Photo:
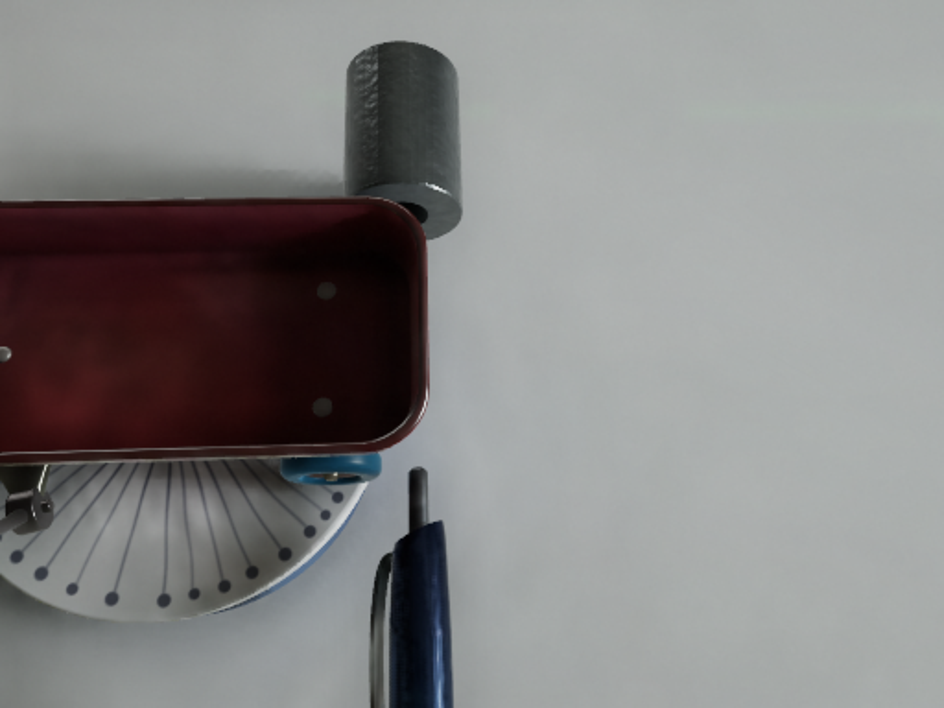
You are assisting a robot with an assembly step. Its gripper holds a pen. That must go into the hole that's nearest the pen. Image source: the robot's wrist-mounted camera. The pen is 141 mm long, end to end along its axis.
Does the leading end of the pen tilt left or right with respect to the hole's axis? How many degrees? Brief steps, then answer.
Leading end at (417, 467)
30 mm back along its center line: (420, 619)
If it were straight, that would be at (419, 620)
The difference has a component of 0.6 px right
At about 5.21 px/mm, that's 0.6 / 5.21 = 0.1 mm
Its back end leans asin(0.1 / 30) = 0° that way
So: 0°
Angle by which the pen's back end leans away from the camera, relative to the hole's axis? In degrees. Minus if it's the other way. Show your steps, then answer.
If it were straight, the pen would be seen about 80° from end-on
It's seen about 72° from end-on
Its back end leans 80 - 72 = 8° closer to the camera, so its leading end points farther from the camera
So: -8
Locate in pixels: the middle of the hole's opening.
(403, 215)
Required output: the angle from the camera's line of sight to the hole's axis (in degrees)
60°
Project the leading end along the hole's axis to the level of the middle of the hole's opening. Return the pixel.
(415, 216)
